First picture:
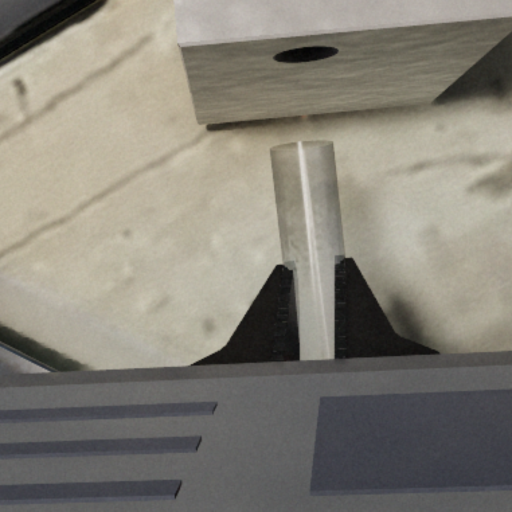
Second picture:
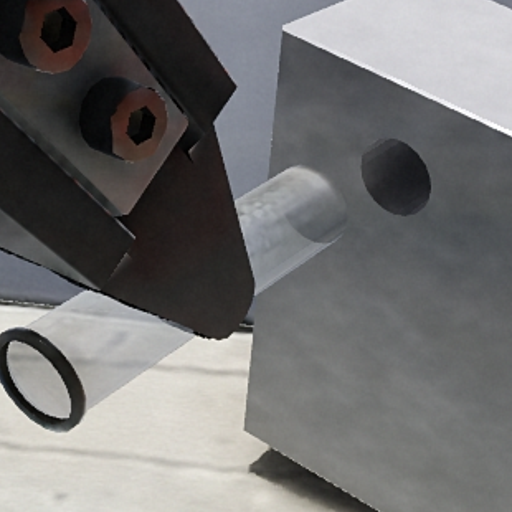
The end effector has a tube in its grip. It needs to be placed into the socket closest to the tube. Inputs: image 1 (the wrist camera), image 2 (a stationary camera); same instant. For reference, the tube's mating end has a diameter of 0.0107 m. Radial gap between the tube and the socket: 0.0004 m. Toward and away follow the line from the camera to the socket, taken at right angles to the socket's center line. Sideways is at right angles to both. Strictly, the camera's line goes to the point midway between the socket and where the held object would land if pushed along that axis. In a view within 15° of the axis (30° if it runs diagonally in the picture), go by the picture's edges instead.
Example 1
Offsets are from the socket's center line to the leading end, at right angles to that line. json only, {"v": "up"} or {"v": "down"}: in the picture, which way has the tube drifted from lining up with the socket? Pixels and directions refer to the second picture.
{"v": "up"}
